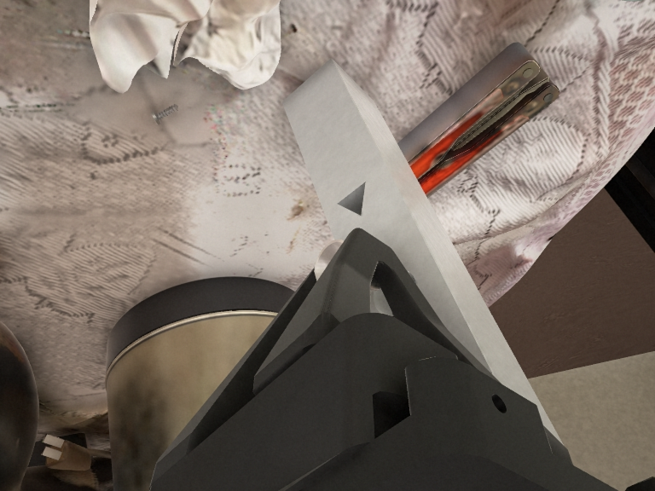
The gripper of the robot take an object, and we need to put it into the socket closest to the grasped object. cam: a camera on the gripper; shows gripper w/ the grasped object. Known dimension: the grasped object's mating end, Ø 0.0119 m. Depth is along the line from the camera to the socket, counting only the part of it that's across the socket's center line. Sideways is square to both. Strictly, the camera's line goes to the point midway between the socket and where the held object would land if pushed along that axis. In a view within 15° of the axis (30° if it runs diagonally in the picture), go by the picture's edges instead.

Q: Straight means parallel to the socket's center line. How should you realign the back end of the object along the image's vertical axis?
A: Tilt it up

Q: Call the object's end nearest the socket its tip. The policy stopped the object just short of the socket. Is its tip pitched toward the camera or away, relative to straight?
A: Its tip is pitched toward the camera.

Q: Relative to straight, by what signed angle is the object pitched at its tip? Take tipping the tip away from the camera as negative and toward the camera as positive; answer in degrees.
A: +7°

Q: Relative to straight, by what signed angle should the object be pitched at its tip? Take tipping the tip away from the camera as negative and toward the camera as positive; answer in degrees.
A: -7°

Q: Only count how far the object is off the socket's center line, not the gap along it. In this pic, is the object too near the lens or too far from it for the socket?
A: Too near

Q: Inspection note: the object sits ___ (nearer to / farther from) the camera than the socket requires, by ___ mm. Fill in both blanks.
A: Nearer to, 1.5 mm

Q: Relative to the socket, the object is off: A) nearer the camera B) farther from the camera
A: A
